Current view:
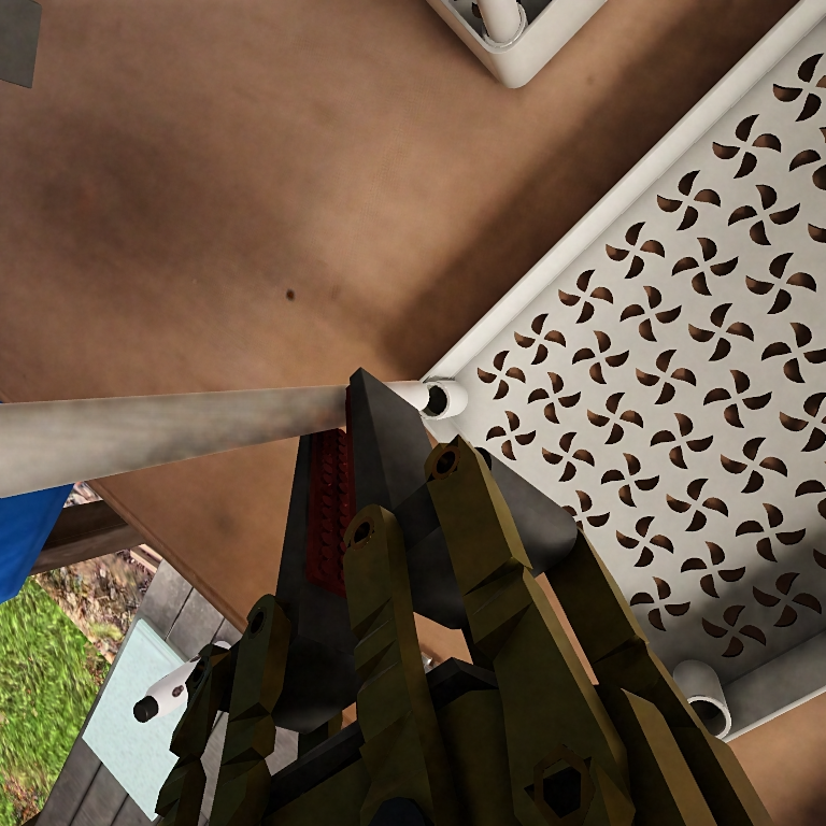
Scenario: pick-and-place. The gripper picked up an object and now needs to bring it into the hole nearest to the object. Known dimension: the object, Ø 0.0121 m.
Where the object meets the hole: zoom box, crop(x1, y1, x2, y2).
crop(380, 340, 490, 450)
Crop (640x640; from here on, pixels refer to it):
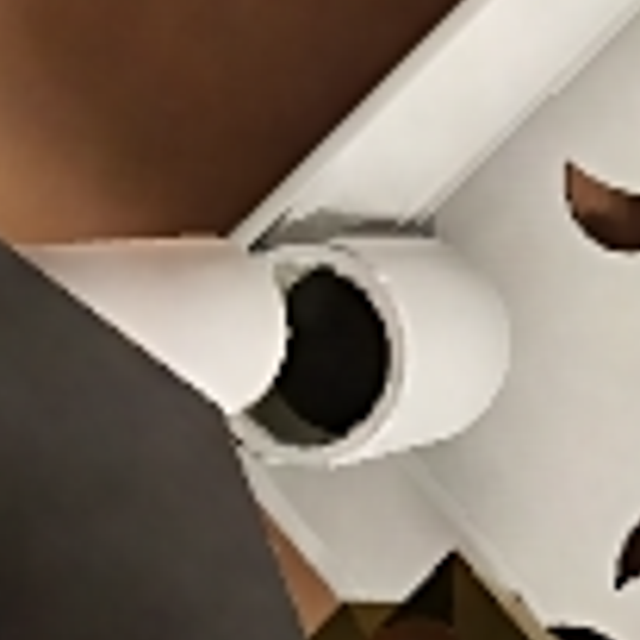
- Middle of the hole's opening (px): [303, 354]
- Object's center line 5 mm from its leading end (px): [175, 331]
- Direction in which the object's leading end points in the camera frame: [0.37, -0.08, 0.92]
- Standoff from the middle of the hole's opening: 10.1 mm
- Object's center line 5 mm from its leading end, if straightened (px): [175, 330]
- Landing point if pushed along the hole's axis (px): [257, 321]

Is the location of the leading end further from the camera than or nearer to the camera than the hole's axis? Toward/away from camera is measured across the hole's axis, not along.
Further

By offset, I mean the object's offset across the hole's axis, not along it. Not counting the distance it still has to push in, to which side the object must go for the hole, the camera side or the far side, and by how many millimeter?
To the camera side, 3.1 mm.
